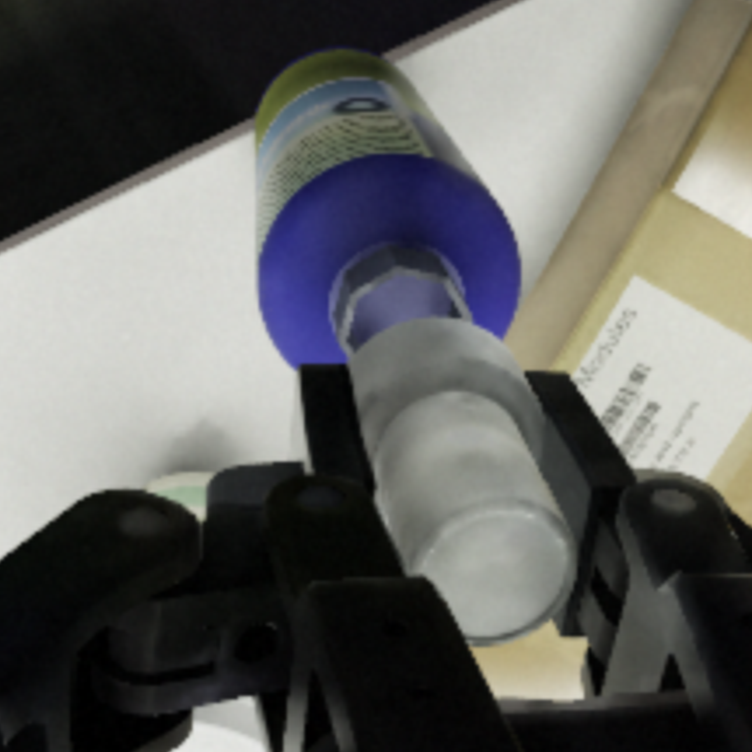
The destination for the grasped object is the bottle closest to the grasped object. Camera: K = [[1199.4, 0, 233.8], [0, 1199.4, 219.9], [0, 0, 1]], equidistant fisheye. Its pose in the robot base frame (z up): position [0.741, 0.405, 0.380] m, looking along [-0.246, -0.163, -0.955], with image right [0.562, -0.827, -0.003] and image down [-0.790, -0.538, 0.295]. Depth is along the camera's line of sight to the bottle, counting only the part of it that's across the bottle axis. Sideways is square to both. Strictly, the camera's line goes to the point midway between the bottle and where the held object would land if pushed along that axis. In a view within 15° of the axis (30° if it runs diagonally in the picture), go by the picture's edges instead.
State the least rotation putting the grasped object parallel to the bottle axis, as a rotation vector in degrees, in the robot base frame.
[1, -3, 0]
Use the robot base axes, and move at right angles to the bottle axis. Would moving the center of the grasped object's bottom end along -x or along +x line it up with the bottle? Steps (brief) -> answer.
Move right ≈ 0.6 mm, along [0.81, -0.58, 0.00]
Move to the far side ≈ 2.4 mm, along [-0.58, -0.81, 0.00]
x: 0.6 × 0.81 + 2.4 × -0.58 = -0.9 mm
=> -x
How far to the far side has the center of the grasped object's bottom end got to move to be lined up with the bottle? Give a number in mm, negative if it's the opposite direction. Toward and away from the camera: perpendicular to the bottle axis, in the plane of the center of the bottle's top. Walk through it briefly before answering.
Leading end at (428, 411), bottle at (406, 330)
Gap along the axis ≈ 35.3 mm
Pushed straight on, it lands at (398, 319)
Its miss has a component of 13.1 px to the near side
Scale that way ≈ 5.38 px/mm
Offset = 13.1 / 5.38 = 2.4 mm
=> +2.4
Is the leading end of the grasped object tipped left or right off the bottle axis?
Left
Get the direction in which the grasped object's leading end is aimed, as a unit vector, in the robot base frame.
[-0.05, -0.01, -1.00]
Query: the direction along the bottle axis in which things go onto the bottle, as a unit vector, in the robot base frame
[0.00, 0.00, -1.00]
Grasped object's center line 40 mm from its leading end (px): (486, 551)
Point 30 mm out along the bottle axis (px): (432, 407)
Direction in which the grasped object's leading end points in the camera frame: [-0.01, -0.25, 0.97]
